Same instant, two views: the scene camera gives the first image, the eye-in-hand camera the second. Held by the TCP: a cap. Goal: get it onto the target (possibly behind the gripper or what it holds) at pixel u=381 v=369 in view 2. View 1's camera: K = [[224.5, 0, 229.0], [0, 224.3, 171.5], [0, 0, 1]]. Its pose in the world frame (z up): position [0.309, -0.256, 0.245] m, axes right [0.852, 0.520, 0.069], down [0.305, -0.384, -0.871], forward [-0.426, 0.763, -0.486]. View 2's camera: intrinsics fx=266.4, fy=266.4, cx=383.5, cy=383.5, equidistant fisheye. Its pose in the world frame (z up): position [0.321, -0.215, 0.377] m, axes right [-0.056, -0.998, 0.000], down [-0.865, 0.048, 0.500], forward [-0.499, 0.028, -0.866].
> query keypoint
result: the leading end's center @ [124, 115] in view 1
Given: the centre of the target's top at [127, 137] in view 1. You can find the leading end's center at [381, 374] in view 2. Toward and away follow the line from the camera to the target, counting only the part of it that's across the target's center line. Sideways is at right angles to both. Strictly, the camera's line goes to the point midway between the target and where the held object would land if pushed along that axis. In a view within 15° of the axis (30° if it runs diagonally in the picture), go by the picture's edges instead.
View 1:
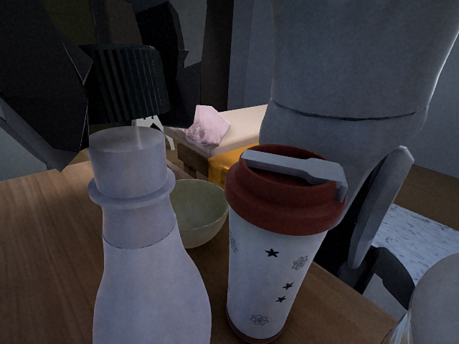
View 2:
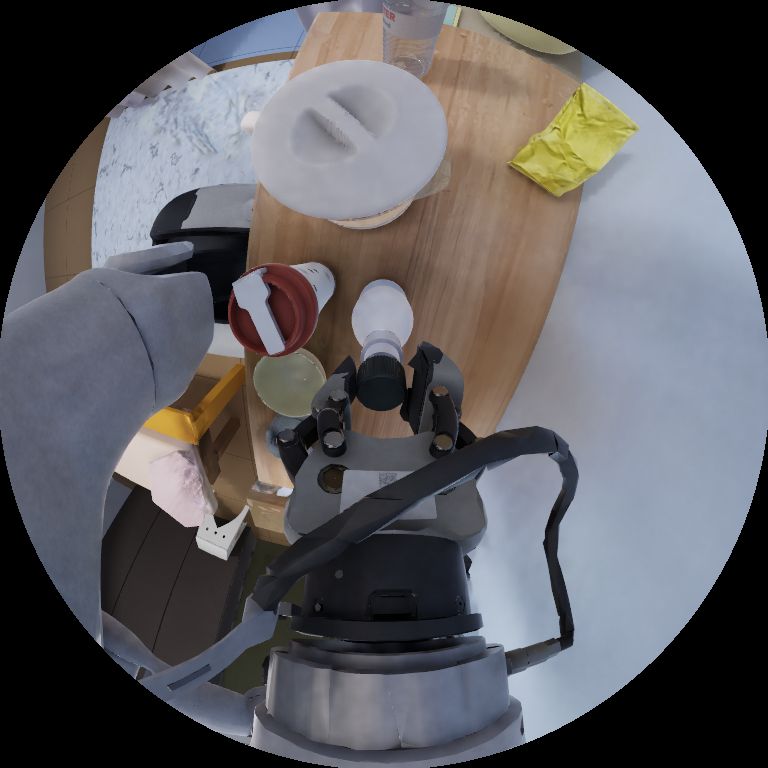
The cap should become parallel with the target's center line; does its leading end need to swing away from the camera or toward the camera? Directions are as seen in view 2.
away
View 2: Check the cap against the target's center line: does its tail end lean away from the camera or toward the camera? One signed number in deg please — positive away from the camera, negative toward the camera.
+11
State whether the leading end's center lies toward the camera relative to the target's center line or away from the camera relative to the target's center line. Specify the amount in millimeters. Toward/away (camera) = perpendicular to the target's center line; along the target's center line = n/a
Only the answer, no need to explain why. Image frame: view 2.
toward, 0.3 mm
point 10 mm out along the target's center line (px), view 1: [122, 109]
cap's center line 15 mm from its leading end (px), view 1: [111, 67]
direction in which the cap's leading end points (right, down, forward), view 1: [0.09, 0.92, 0.39]
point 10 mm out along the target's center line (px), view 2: [381, 376]
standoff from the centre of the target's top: 8.0 mm
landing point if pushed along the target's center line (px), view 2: [381, 369]
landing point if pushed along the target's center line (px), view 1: [127, 137]
